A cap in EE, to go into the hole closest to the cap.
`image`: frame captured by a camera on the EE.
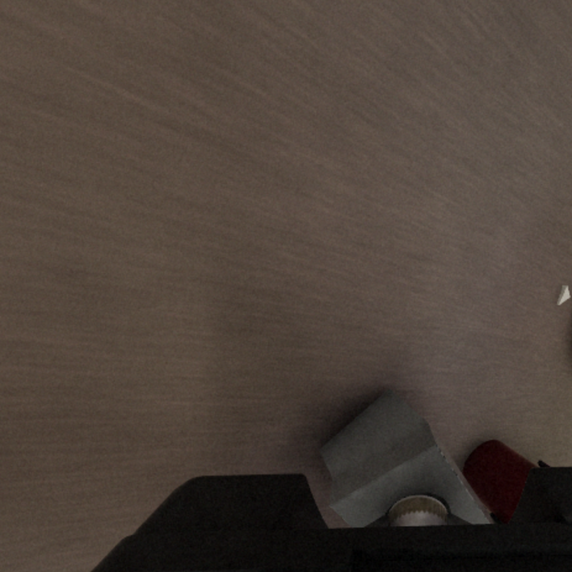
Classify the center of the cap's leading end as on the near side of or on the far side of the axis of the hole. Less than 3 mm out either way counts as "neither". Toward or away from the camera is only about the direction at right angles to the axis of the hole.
near side
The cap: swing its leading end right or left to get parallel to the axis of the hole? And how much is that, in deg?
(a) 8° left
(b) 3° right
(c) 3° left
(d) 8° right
a
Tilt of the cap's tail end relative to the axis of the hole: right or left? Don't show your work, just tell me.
left
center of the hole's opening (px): (417, 519)
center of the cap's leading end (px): (418, 517)
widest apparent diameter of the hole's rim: 69 px
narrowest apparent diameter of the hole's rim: 49 px
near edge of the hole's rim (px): (412, 494)
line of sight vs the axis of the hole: 49°
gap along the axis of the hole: 4.0 mm
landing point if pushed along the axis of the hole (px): (416, 511)
